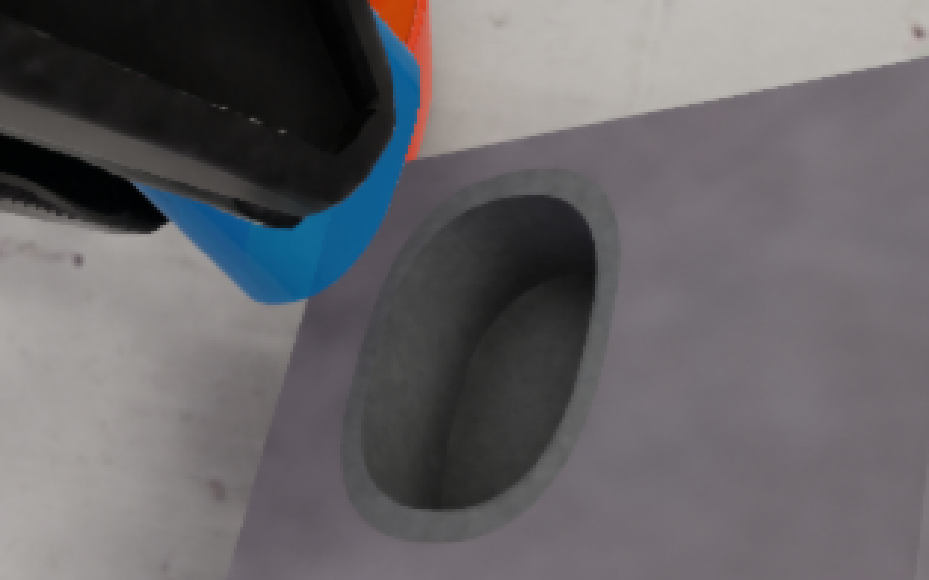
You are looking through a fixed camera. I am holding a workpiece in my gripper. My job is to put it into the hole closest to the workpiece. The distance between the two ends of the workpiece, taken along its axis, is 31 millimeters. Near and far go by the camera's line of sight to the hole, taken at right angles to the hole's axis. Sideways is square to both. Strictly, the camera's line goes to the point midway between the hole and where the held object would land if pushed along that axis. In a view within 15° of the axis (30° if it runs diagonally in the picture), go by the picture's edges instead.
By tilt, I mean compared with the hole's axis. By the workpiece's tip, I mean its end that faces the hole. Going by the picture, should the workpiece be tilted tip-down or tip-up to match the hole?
tip-up
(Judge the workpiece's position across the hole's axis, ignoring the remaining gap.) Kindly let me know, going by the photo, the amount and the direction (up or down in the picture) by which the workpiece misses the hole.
Up, 2.3 mm
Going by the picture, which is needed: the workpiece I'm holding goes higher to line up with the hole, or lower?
lower
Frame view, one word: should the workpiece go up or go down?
down
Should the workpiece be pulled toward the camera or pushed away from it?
pulled
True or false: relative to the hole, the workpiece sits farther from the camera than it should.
True
